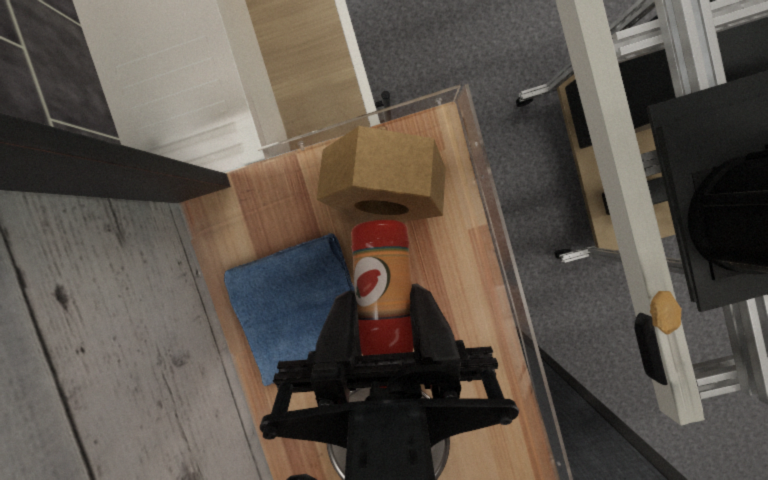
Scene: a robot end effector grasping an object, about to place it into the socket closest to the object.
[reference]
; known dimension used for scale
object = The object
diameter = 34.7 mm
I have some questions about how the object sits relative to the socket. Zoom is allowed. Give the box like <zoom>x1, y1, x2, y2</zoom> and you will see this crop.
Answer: <zoom>240, 150, 480, 390</zoom>
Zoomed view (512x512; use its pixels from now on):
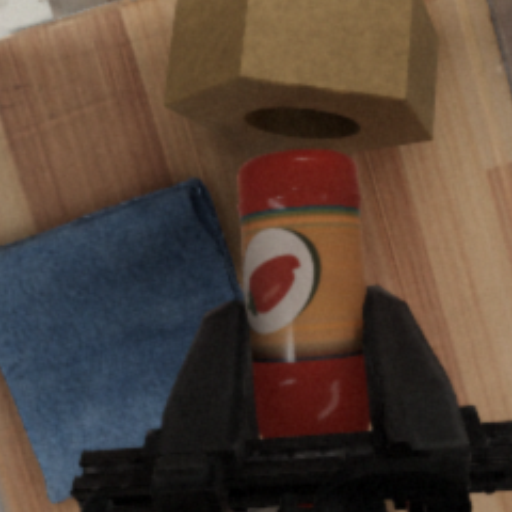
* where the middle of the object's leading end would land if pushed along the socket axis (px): (301,110)
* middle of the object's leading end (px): (296,160)
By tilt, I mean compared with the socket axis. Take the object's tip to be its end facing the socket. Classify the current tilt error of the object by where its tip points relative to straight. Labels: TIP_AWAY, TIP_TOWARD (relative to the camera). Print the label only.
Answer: TIP_AWAY
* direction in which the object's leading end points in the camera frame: [-0.07, -0.98, 0.18]
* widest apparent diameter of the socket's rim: 117 px
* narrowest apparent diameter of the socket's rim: 29 px
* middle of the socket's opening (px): (302,124)
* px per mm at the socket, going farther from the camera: 0.8
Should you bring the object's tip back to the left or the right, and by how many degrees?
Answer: The right, 9°
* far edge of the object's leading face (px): (296,172)
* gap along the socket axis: 14.7 mm
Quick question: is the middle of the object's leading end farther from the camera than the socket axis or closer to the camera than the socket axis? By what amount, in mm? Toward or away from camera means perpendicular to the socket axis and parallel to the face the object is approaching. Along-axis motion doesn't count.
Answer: Hard to tell from this view: somewhere between 23.0 mm closer and 11.0 mm closer. A closer look or another angle would help.
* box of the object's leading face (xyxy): [241, 145, 352, 173]
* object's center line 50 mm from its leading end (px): (309,341)
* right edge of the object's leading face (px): (352,157)
